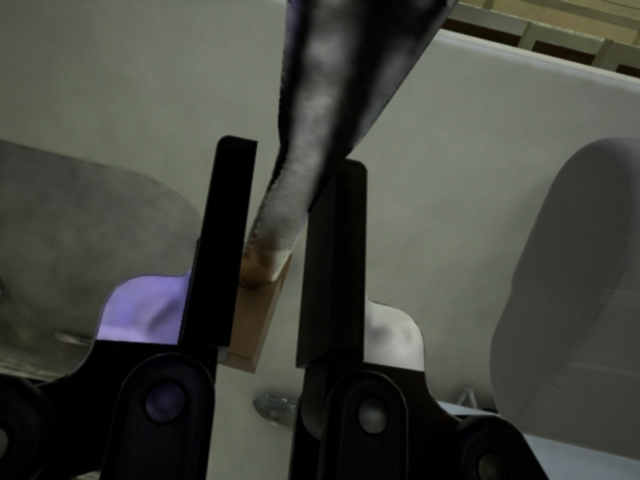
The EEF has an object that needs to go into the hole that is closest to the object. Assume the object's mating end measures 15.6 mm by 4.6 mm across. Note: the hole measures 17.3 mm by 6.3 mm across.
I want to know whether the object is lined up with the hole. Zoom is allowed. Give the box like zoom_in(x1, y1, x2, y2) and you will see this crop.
zoom_in(190, 180, 320, 310)
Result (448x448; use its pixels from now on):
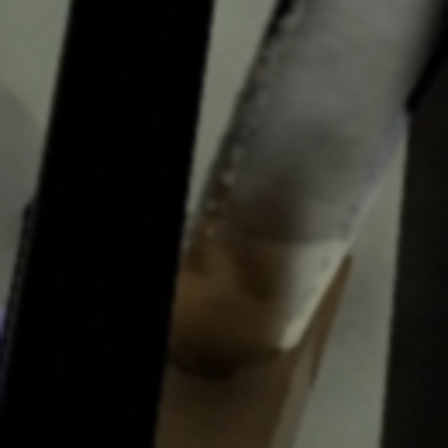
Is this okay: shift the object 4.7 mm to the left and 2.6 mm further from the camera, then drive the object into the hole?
No. Tilt the object's tail end 6° to the left and 9° further from the camera, pivoting on its leading end. Twist it 8° clockwise, as seen from its tail end. Then make that move, and push it straight in.
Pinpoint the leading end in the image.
(213, 354)
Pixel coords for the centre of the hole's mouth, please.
(173, 343)
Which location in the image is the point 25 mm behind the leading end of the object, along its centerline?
(235, 305)
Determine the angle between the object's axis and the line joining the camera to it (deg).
13
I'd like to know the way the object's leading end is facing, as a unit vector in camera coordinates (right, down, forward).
[-0.25, 0.31, 0.92]
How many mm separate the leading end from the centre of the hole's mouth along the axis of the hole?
1.1 mm
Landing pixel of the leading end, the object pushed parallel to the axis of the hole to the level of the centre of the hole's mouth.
(213, 357)
